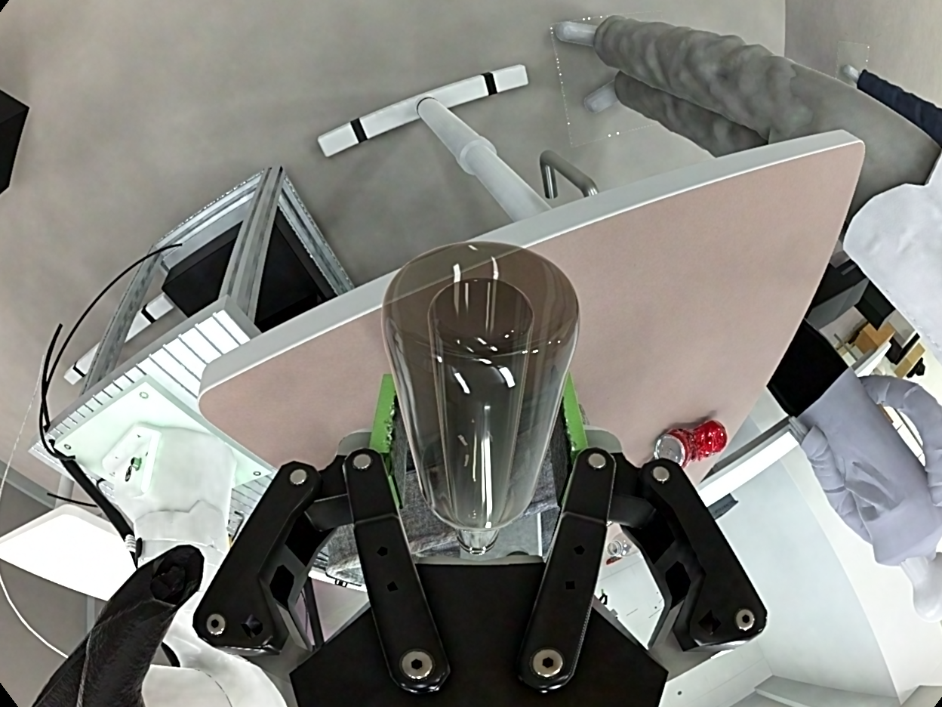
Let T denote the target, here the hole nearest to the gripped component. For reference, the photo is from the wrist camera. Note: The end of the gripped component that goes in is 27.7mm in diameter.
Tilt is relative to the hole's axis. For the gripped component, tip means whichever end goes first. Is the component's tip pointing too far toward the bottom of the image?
Yes
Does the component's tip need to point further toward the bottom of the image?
No
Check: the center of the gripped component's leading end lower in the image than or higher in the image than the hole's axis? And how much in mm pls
0.0 mm
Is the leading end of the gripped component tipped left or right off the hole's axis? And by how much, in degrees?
13° left
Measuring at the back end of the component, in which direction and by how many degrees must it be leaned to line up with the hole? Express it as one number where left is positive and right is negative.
+13°
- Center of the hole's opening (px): [513, 562]
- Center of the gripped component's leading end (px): [477, 537]
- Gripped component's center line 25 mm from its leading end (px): [477, 524]
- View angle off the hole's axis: 11°
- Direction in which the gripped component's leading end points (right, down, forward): [0.00, 0.70, 0.72]
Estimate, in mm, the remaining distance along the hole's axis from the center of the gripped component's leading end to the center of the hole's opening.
Hard to tell from nearly end-on: roughly 117 to 157 mm. A look from the side would settle it.
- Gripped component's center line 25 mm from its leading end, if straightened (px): [467, 529]
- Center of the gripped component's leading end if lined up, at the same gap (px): [483, 536]
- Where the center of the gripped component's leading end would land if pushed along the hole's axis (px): [508, 562]
